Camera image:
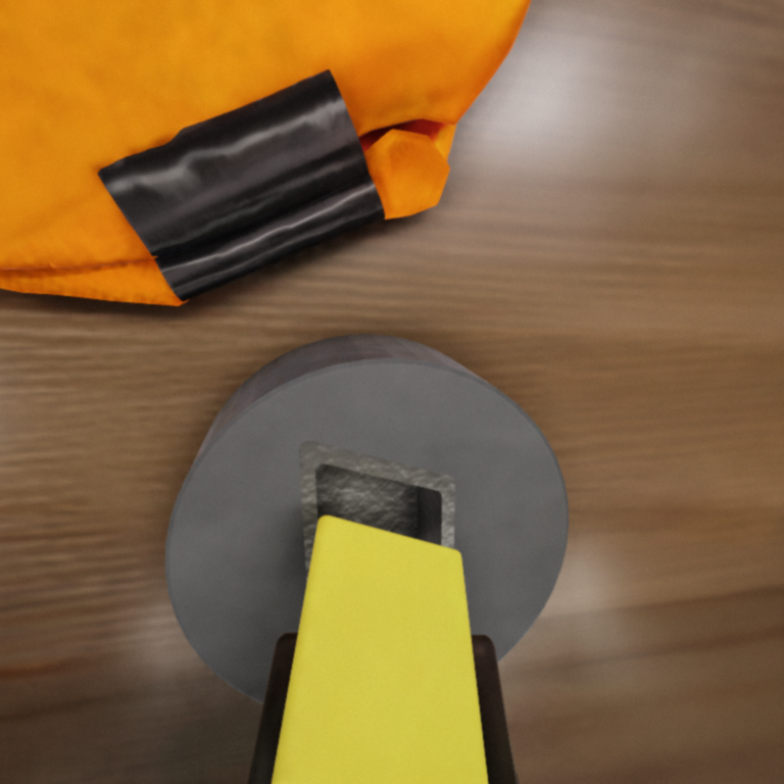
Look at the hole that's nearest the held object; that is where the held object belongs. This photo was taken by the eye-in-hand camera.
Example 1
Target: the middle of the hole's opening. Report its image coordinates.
(382, 558)

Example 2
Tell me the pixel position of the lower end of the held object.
(390, 593)

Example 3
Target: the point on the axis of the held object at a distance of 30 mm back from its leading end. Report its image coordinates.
(387, 767)

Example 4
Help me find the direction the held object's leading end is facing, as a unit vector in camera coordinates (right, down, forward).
[0.02, -0.57, 0.82]

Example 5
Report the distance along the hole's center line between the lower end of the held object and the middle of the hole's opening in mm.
12.6 mm

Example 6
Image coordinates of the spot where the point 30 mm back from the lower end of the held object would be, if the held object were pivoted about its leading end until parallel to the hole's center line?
(428, 724)

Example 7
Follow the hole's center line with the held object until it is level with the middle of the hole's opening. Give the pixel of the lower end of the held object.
(380, 558)

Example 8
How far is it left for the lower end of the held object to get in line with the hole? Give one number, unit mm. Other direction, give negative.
-0.5

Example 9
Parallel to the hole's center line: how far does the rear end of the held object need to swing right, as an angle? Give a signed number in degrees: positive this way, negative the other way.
16

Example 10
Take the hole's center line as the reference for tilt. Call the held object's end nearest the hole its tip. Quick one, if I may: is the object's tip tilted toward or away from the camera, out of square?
Toward

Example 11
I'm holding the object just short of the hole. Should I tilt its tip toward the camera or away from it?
Away from the camera.
